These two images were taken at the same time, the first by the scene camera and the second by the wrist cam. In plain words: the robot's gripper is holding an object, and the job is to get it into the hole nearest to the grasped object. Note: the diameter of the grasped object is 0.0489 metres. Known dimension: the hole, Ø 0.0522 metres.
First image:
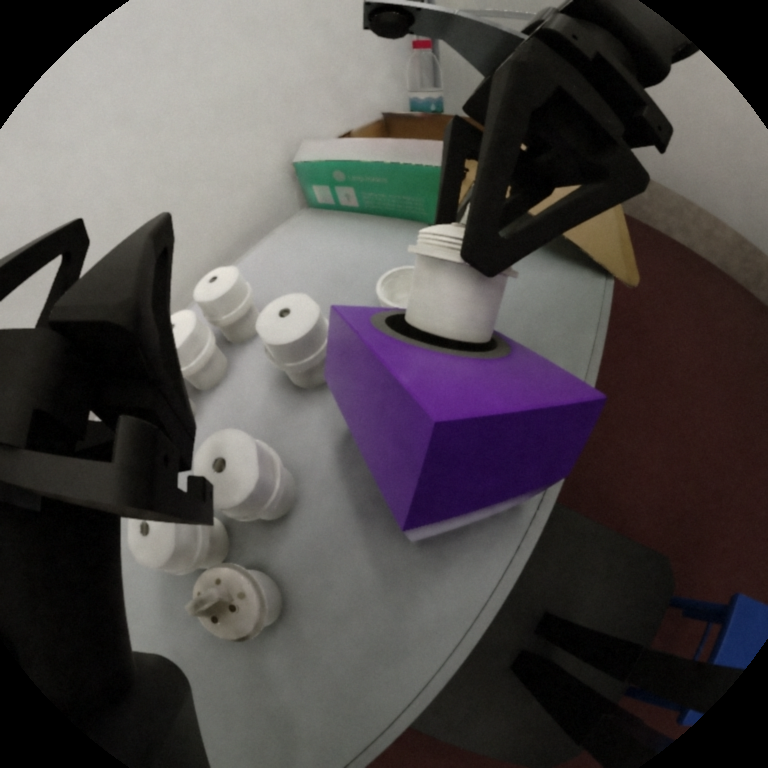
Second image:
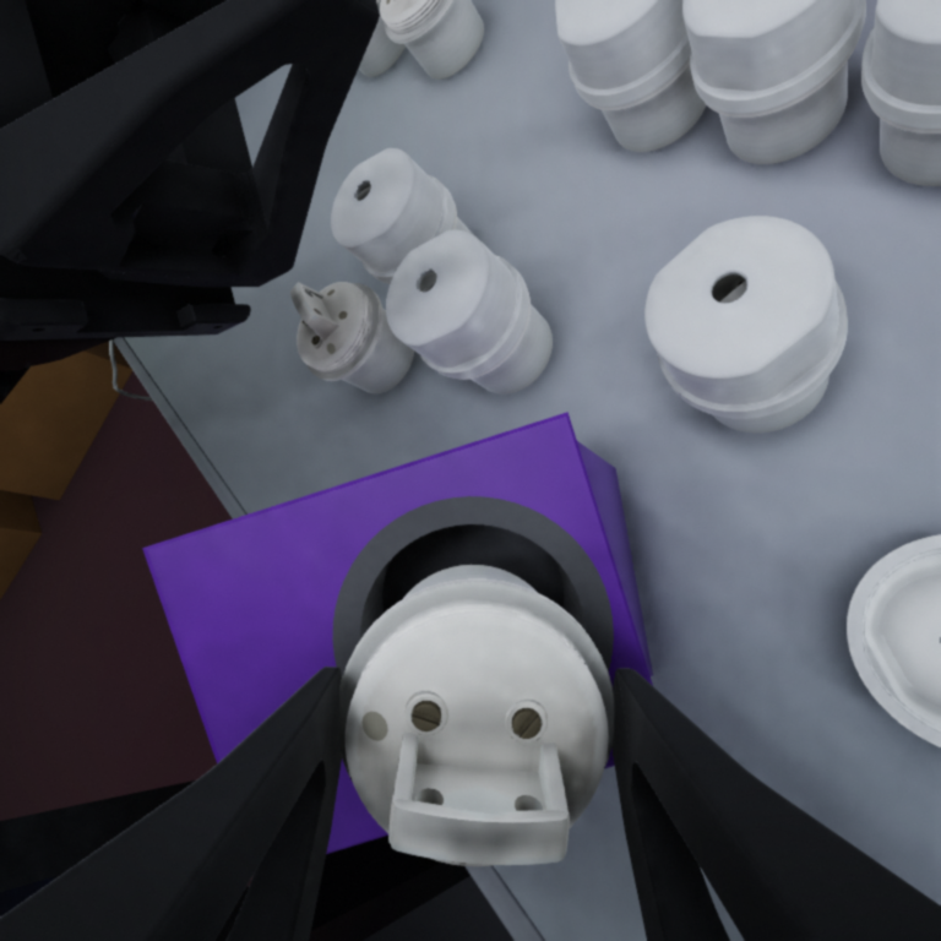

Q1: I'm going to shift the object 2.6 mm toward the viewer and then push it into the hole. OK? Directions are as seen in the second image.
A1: Yes. It's already straight, so go ahead.
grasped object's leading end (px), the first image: [447, 328]
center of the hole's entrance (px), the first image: [441, 329]
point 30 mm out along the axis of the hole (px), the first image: [455, 265]
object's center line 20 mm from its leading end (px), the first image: [457, 285]
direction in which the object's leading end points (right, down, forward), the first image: [-0.17, 0.89, 0.41]
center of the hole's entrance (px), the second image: [472, 636]
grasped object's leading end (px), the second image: [472, 649]
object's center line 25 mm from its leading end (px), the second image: [475, 699]
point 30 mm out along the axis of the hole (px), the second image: [472, 690]
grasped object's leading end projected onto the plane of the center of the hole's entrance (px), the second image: [472, 647]
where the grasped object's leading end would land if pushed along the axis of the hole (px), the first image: [447, 330]
